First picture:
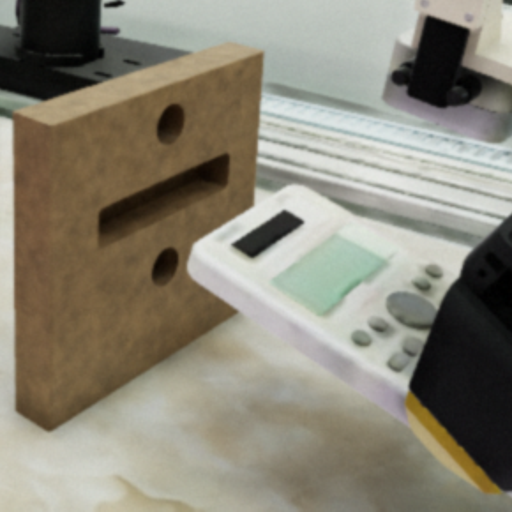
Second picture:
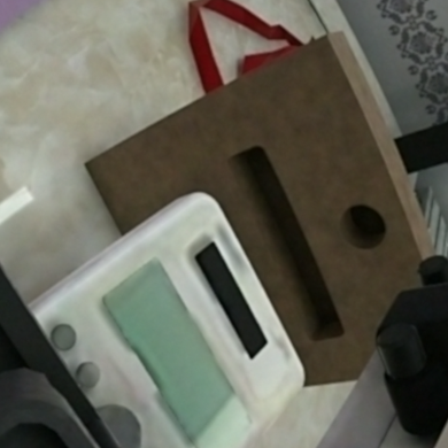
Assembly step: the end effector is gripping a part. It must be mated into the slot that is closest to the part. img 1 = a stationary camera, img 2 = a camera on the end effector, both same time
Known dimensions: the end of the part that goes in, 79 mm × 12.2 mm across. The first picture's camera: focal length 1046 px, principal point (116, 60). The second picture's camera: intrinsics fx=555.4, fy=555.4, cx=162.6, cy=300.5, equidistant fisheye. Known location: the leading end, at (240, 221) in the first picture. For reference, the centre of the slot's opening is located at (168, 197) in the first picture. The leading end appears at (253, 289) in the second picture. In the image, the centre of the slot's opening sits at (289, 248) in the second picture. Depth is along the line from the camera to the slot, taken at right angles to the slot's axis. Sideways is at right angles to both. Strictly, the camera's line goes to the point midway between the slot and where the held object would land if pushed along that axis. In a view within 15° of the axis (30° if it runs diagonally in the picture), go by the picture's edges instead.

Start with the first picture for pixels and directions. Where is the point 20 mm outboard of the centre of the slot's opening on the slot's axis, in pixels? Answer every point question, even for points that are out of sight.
(206, 212)
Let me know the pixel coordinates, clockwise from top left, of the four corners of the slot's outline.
(98, 209), (230, 150), (227, 187), (97, 250)
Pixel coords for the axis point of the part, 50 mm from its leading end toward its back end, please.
(350, 291)
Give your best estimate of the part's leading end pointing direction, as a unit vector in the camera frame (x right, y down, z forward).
[-0.75, -0.43, 0.51]
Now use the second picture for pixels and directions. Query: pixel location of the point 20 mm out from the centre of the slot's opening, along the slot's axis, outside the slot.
(269, 270)
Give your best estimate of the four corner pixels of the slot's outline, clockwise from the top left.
(225, 158), (261, 142), (347, 335), (310, 342)
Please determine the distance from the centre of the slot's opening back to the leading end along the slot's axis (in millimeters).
37.2 mm
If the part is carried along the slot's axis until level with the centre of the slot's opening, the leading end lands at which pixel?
(292, 245)
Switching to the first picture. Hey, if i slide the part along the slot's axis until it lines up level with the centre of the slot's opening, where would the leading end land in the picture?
(167, 193)
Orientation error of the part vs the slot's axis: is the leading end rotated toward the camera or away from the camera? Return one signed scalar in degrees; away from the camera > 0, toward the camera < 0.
-10
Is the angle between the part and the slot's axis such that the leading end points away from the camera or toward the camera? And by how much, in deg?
toward, 10°
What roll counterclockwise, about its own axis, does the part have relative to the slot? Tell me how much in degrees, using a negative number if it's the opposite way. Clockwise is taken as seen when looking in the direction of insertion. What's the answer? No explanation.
0
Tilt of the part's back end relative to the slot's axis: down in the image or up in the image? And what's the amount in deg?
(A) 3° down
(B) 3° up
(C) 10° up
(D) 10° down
D
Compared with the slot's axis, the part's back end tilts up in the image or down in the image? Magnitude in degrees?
down, 10°
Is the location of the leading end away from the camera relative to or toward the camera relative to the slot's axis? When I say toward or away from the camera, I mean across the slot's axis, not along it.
toward
